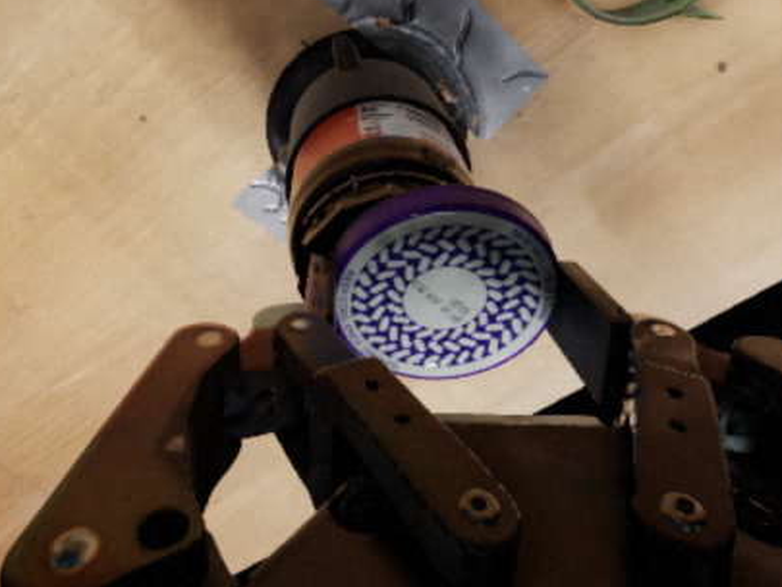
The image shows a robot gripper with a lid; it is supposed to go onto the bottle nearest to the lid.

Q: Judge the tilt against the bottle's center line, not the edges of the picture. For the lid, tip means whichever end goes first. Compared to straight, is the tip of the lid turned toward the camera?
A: Yes
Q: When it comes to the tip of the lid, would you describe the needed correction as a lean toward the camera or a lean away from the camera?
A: Away
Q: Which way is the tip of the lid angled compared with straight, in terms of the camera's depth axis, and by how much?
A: Toward the camera, 5°
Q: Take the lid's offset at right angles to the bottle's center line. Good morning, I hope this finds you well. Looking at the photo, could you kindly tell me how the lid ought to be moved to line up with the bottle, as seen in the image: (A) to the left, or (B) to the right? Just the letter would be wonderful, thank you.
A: A
